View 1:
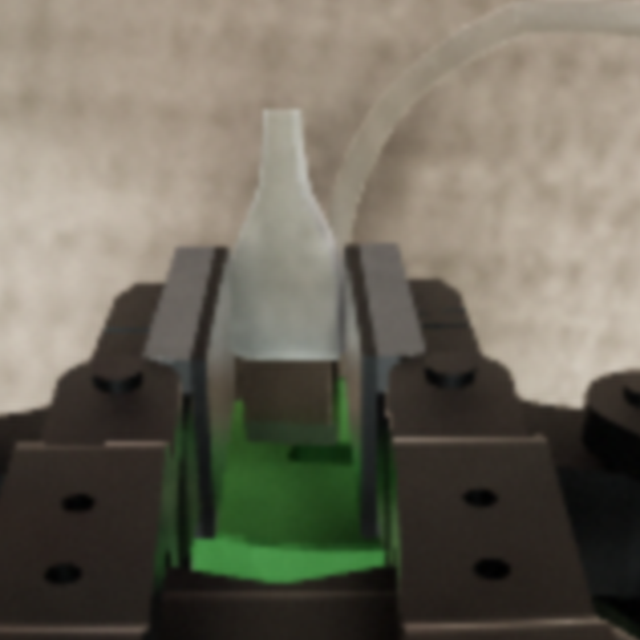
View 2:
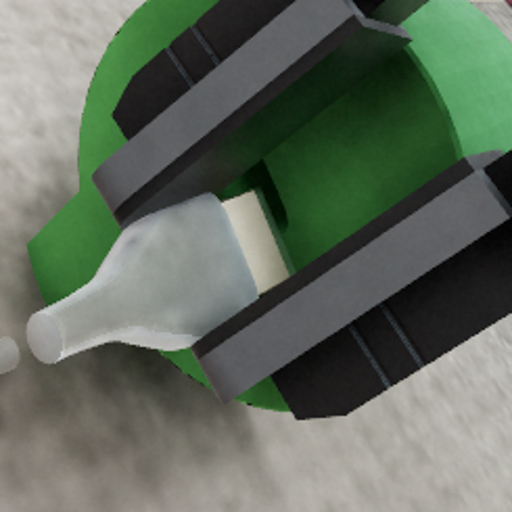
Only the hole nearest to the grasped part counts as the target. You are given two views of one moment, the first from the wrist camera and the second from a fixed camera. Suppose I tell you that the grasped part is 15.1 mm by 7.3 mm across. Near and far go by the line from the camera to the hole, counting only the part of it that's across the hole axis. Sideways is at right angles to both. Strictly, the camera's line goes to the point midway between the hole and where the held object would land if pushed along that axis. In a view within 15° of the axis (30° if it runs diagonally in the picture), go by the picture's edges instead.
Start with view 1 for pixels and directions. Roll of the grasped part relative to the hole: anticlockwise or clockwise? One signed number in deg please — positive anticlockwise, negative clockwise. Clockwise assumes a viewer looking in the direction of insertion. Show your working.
Across its leading end, its midline runs from [249, 438] to [337, 442]
Matched to the hole, that would run from [248, 439] to [337, 442]
So it's rolled about 1° clockwise
=> -1

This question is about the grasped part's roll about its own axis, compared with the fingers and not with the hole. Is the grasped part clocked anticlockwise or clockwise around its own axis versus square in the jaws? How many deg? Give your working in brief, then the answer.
Across its leading end, its midline runs from [249, 438] to [337, 442]
Square in the fingers, that would run from [247, 441] to [337, 439]
So it's rolled about 14° clockwise
=> Clockwise, 14°

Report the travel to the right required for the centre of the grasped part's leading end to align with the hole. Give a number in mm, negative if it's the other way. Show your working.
Leading end at [292, 440], hole at [347, 453]
Gap along the axis ≈ 2.1 mm
Pushed straight in, it lands at [293, 455]
Its miss has a component of 54.7 px to the left
Scale that way ≈ 7.51 px/mm
Offset = 54.7 / 7.51 = 7.3 mm
=> 7.3

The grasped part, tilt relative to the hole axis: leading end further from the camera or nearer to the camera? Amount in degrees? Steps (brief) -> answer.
If it were straight, the grasped part would be seen about 70° from end-on
It's seen about 72° from end-on
Its back end leans 72 - 70 = 2° further from the camera, so its leading end points nearer to the camera
=> Nearer, 2°

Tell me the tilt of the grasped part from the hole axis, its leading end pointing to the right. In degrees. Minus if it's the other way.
0
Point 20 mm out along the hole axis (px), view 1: [344, 309]
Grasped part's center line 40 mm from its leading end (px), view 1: [282, 141]
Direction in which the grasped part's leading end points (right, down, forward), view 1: [0.03, 1.00, 0.03]
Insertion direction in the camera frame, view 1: [0.03, 1.00, 0.06]
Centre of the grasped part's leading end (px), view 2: [270, 232]
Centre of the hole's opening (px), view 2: [246, 183]
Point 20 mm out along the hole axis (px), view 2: [163, 212]
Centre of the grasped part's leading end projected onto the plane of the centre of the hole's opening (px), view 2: [277, 229]

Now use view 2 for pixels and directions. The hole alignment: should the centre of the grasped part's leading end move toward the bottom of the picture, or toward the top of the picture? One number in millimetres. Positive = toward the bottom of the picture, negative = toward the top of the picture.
-7.0

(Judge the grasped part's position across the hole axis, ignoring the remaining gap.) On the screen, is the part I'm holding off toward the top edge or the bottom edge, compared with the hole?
bottom

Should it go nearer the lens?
No

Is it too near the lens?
Yes
